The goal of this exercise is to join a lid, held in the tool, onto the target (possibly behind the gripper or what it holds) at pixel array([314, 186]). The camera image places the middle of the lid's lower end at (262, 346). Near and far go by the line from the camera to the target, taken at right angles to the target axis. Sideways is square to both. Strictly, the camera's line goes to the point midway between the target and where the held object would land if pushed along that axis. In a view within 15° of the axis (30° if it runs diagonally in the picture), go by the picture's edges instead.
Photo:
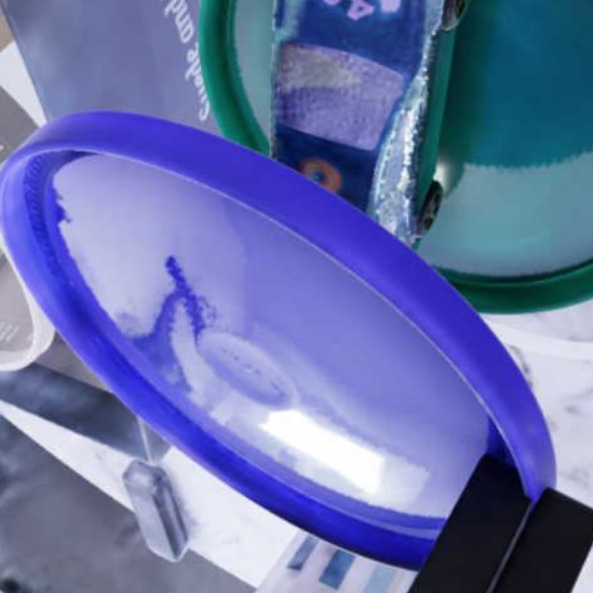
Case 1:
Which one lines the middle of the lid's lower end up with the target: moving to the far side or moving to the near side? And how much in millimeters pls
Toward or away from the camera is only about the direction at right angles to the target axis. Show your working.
Leading end at (262, 346), target at (314, 186)
Gap along the axis ≈ 24.8 mm
Pushed straight on, it lands at (340, 238)
Its miss has a component of 25.9 px to the far side
Scale that way ≈ 4.15 px/mm
Offset = 25.9 / 4.15 = 6.2 mm
=> near side, 6.2 mm

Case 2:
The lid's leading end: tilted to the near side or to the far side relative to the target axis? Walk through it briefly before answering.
Leading end at (262, 346)
10 mm back along its center line: (223, 399)
If it were straight, that would be at (225, 397)
The difference has a component of 4.0 px to the far side
At about 3.34 px/mm, that's 4.0 / 3.34 = 1.2 mm
Its tail end leans asin(1.2 / 10) = 7° that way, so its leading end points to the near side
=> near side

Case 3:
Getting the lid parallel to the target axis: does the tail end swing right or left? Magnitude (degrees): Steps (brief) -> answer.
Leading end at (262, 346)
10 mm back along its center line: (223, 399)
If it were straight, that would be at (225, 397)
The difference has a component of 0.5 px left
At about 7.24 px/mm, that's 0.5 / 7.24 = 0.1 mm
Its tail end leans asin(0.1 / 10) = 1° that way, so its leading end points right
=> right, 1 degree

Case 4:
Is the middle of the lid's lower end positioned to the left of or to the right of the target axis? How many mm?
right, 8.1 mm

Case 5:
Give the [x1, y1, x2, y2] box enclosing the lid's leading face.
[26, 105, 559, 537]

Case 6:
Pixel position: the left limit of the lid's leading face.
(25, 164)

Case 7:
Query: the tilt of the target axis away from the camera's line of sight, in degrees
49 degrees

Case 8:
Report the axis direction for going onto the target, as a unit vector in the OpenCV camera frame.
[0.52, -0.64, 0.56]

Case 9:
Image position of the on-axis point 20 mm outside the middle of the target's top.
(248, 271)

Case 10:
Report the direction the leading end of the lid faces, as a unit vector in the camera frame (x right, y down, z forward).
[0.56, -0.69, 0.46]
